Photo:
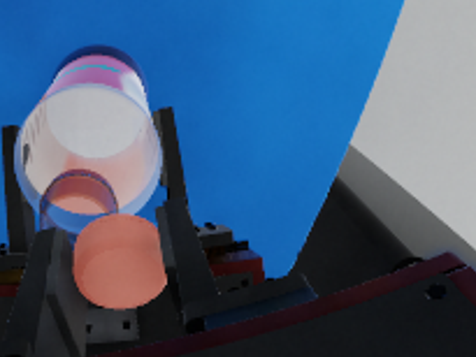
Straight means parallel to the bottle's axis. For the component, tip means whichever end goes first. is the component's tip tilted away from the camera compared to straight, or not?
no

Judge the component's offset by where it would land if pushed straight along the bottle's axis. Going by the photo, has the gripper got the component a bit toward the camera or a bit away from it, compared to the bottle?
A bit away from the camera, 3.9 mm.

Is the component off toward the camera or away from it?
away

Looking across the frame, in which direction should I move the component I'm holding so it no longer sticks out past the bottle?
To the left.

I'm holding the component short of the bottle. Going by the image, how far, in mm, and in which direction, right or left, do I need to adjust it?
14.8 mm, left
